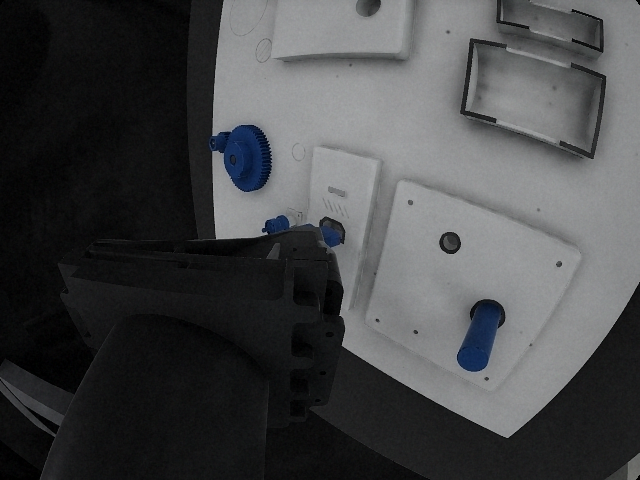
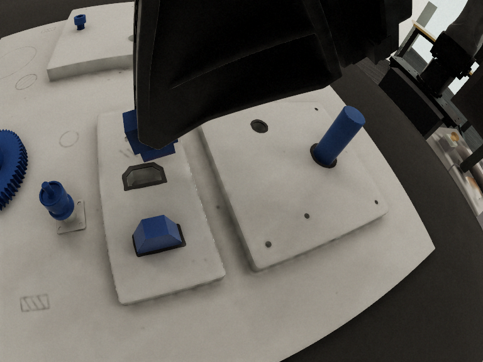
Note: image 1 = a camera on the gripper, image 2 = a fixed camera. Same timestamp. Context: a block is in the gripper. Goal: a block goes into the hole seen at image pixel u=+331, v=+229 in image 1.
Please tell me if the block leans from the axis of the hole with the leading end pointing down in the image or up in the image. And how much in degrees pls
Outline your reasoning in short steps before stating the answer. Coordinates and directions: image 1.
Leading end at x=331, y=234
10 mm back along its center line: x=319, y=237
If it were straight, that would be at x=321, y=238
The difference has a component of 1.6 px up in the image
At about 1.61 px/mm, that's 1.6 / 1.61 = 1.0 mm
Its back end leans asin(1.0 / 10) = 6° that way, so its leading end points down in the image
=> 6° down
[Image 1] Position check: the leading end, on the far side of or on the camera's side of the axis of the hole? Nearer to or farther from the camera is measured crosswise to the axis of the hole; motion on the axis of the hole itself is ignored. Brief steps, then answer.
Image 1: leading end at x=331, y=234, hole at x=331, y=229
Image 2: leading end at x=158, y=151, hole at x=143, y=175
Let g be the gap along the axis, d the offset away from image 1's camera, and s the offset downward in image 1
s ≈ 3.0 mm
In image 1 it looks 1.5 mm out along the axis: 0.67 g + 0.75 d - 0.01 s = 1.5
In image 2 it looks 10.5 mm out along the axis: 0.55 g - 0.55 d - 0.63 s = 10.5
Solving: g = 13.0 mm, d = -9.6 mm
=> camera's side
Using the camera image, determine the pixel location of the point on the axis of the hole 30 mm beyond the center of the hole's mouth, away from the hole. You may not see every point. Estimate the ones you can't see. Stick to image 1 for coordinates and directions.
x=302, y=241
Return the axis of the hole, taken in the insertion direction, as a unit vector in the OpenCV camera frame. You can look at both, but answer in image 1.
[0.64, -0.29, 0.71]
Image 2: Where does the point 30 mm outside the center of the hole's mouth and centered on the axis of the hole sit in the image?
x=138, y=137
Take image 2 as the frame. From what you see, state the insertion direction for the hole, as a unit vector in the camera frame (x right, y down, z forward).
[-0.24, 0.53, 0.82]
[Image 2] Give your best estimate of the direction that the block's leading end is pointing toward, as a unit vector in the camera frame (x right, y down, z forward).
[-0.09, 0.48, 0.87]
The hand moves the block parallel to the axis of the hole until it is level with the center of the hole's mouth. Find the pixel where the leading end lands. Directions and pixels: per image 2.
x=158, y=166
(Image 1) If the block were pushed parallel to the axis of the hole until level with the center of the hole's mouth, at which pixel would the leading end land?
x=343, y=228
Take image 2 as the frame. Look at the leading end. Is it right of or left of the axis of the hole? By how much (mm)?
8.9 mm right
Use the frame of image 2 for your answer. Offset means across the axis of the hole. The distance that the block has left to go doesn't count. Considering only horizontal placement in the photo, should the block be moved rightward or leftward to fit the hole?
It should be moved leftward.
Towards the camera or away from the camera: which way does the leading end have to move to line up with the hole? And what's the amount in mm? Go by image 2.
4.6 mm towards
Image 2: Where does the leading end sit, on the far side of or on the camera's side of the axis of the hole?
far side
